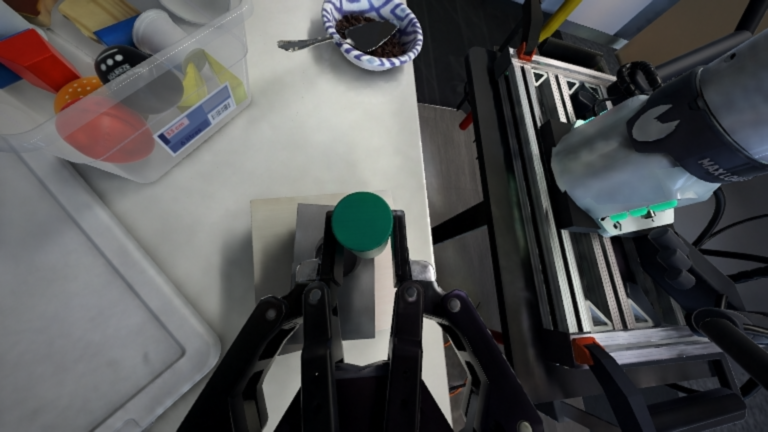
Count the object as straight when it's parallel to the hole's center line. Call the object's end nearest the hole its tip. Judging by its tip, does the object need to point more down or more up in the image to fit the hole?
down

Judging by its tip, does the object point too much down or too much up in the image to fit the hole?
up

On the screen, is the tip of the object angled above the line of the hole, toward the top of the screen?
Yes

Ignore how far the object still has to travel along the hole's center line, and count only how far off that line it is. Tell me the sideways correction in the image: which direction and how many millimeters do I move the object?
Left, 19.5 mm

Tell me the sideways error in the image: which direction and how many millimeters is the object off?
Right, 19.5 mm

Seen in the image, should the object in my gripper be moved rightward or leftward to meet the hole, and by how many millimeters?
Leftward, 19.5 mm

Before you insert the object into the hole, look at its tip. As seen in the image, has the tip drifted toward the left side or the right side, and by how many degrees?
The right side, 13 degrees

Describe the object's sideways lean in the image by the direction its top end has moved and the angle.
Left, 13°

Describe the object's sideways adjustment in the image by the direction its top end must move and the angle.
Right, 13°

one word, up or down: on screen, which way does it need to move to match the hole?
down

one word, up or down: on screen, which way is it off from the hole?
up

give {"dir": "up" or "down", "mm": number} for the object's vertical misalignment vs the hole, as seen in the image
{"dir": "up", "mm": 11.1}
